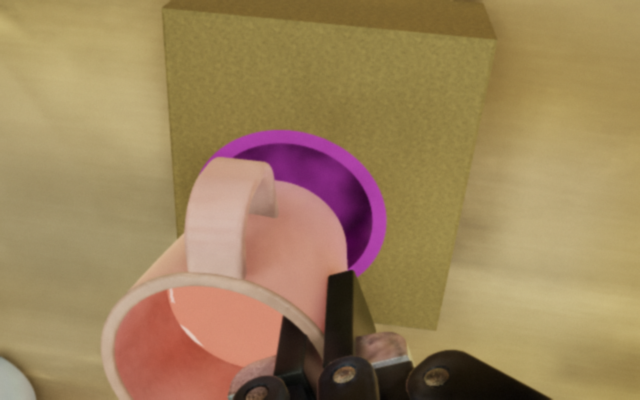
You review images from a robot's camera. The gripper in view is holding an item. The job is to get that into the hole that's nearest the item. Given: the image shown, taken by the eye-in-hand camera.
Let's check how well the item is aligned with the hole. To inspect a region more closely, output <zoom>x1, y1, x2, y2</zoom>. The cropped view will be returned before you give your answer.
<zoom>110, 10, 500, 400</zoom>
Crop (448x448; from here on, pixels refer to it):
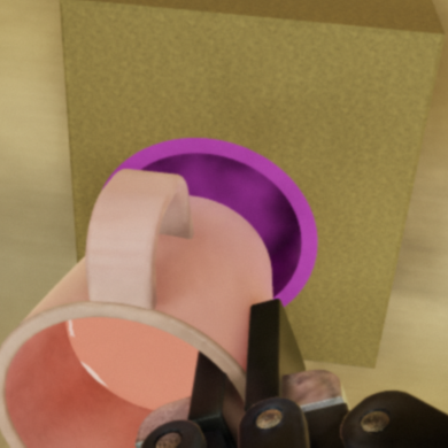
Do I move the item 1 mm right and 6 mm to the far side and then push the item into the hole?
Not yet. That move goes the wrong way. Swing the item's back end 4 degrees right, pivoting on its leading end. Shift the item 1 mm right and 6 mm to the near side. Then push it straight in.
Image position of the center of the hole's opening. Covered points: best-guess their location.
(204, 240)
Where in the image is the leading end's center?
(193, 264)
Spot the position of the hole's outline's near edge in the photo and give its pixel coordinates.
(228, 157)
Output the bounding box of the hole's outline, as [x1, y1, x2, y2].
[109, 153, 301, 316]
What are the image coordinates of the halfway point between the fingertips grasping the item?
(254, 339)
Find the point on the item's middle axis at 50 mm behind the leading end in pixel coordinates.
(145, 374)
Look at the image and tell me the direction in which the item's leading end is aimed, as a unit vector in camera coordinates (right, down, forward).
[0.17, -0.47, 0.86]
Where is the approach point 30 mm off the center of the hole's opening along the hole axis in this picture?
(187, 301)
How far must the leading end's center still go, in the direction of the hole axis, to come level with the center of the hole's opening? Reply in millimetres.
6 mm
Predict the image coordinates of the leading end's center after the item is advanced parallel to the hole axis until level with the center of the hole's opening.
(196, 253)
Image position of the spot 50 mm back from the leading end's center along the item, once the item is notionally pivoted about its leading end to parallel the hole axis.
(158, 383)
